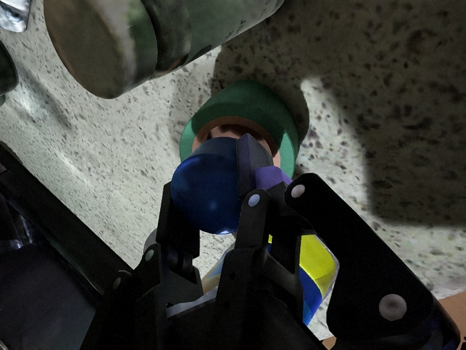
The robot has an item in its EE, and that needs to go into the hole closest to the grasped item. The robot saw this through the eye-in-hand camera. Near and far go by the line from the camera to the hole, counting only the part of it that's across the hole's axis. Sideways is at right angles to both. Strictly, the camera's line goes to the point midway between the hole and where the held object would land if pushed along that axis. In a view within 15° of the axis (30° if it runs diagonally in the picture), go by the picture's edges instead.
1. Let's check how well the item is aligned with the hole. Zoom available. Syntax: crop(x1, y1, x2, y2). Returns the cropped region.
crop(180, 70, 330, 220)
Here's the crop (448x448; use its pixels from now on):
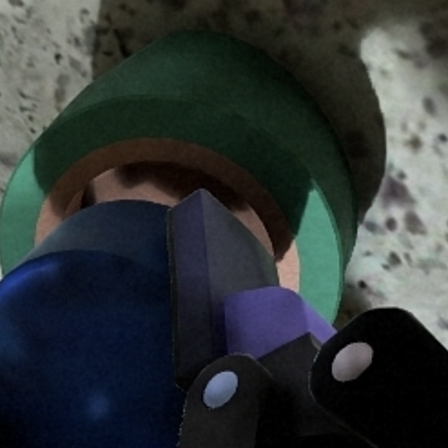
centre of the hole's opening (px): (164, 267)
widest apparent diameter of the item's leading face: 238 px
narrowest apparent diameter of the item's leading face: 206 px
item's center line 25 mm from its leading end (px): (98, 374)
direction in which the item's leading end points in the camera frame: [0.27, -0.40, 0.88]
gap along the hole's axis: 18.3 mm
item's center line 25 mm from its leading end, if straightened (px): (105, 388)
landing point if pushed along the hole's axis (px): (165, 264)
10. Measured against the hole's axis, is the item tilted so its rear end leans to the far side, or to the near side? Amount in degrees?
near side, 3.6°
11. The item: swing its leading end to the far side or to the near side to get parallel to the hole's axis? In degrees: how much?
near side, 3.6°
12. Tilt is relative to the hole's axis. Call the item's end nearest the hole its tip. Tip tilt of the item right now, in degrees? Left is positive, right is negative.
-4.5°
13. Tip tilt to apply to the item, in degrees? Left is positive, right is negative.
+4.5°
